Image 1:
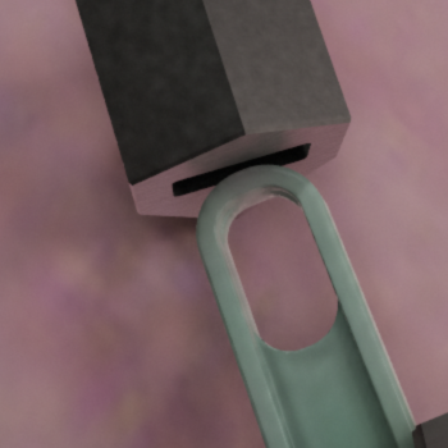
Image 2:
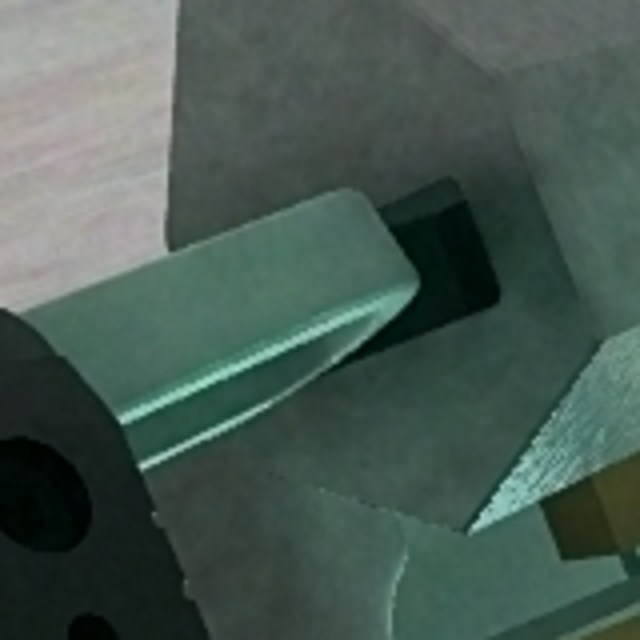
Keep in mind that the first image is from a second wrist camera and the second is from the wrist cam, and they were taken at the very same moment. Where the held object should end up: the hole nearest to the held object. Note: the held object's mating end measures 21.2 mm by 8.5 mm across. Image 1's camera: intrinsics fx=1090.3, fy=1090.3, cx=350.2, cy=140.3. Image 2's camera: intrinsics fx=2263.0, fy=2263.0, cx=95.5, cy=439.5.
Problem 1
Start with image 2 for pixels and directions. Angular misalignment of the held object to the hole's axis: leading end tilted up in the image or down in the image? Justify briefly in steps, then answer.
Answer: Leading end at [353, 280]
20 mm back along its center line: [181, 356]
If it were straight, that would be at [182, 336]
The difference has a component of 18.8 px down in the image
At about 14.51 px/mm, that's 18.8 / 14.51 = 1.3 mm
Its rear end leans asin(1.3 / 20) = 4° that way, so its leading end points up in the image
=> Up

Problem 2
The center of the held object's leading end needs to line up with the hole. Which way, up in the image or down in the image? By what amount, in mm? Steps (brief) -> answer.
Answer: Leading end at [353, 280], hole at [364, 286]
Gap along the axis ≈ 0.8 mm
Pushed straight in, it lands at [359, 278]
Its miss has a component of 9.4 px up in the image
Scale that way ≈ 13.3 px/mm
Offset = 9.4 / 13.3 = 0.7 mm
=> 0.7 mm down

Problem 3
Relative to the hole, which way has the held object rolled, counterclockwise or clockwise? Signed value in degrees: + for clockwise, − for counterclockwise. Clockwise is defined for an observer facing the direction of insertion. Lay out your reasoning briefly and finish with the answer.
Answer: Across its leading end, its midline runs from [321, 234] to [384, 327]
Matched to the hole, that would run from [330, 228] to [375, 332]
So it's rolled about 13° counterclockwise
=> -13

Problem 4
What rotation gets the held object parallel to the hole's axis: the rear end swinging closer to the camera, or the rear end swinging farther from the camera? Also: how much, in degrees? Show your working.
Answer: If it were straight, the held object would be seen about 38° from end-on
It's seen about 40° from end-on
Its rear end leans 40 - 38 = 2° farther from the camera, so its leading end points closer to the camera
=> 2 deg closer
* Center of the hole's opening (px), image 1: [241, 170]
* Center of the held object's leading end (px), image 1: [244, 175]
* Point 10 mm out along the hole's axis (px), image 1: [260, 229]
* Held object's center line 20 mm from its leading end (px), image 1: [288, 291]
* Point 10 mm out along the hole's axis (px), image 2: [284, 313]
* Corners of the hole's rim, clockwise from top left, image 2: [236, 273], [455, 172], [506, 301], [282, 391]
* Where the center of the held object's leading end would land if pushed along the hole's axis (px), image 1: [243, 170]

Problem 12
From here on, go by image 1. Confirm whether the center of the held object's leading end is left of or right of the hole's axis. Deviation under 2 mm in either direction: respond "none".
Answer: none
